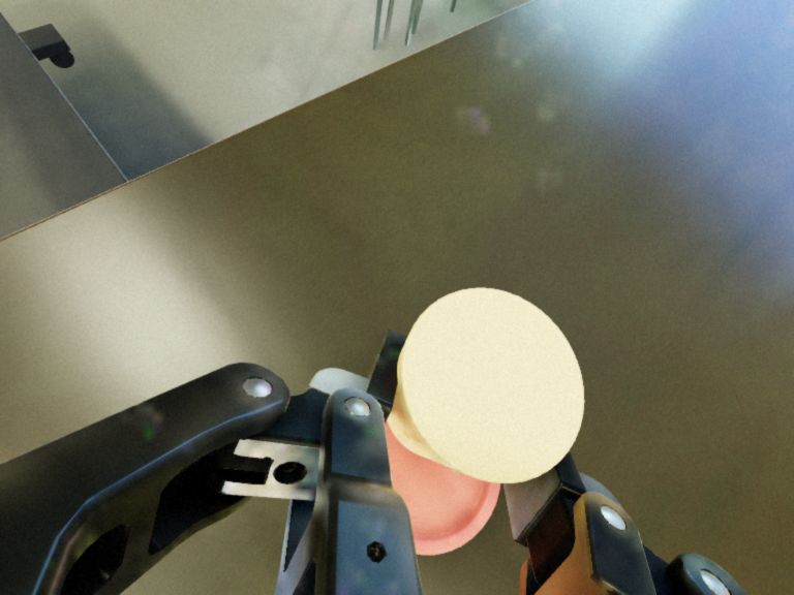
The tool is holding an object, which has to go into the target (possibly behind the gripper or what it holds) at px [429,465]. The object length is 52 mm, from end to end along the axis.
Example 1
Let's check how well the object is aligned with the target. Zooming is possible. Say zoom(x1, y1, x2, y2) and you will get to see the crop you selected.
zoom(120, 155, 560, 595)
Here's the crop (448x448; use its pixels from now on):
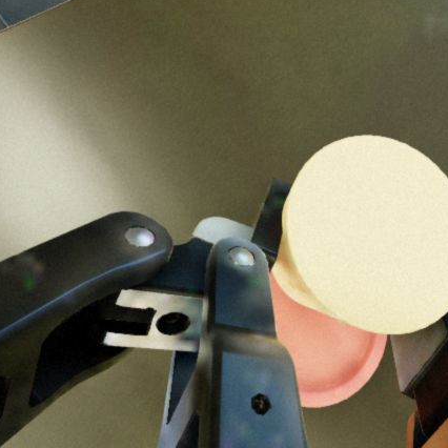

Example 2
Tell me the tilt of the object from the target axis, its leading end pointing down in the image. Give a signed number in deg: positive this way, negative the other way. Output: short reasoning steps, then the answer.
Leading end at (319, 252)
50 mm back along its center line: (379, 226)
If it were straight, that would be at (373, 236)
The difference has a component of 9.8 px up in the image
At about 4.31 px/mm, that's 9.8 / 4.31 = 2.3 mm
Its back end leans asin(2.3 / 50) = 3° that way, so its leading end points down in the image
So: +3

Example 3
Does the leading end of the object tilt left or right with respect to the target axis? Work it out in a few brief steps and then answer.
Leading end at (319, 252)
50 mm back along its center line: (379, 226)
If it were straight, that would be at (373, 236)
The difference has a component of 6.1 px right
At about 4.0 px/mm, that's 6.1 / 4.0 = 1.5 mm
Its back end leans asin(1.5 / 50) = 2° that way, so its leading end points left
So: Left

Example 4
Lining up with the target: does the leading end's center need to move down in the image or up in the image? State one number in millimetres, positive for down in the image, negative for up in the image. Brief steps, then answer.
Leading end at (319, 252), target at (314, 316)
Gap along the axis ≈ 3.1 mm
Pushed straight in, it lands at (317, 252)
Its miss has a component of 63.4 px up in the image
Scale that way ≈ 2.99 px/mm
Offset = 63.4 / 2.99 = 21.2 mm
So: +21.2

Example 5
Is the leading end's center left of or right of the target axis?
Right

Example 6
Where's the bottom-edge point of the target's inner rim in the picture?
(316, 393)

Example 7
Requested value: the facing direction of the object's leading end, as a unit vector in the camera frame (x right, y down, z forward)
[-0.19, 0.38, 0.91]

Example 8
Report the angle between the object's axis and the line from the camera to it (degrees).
18°
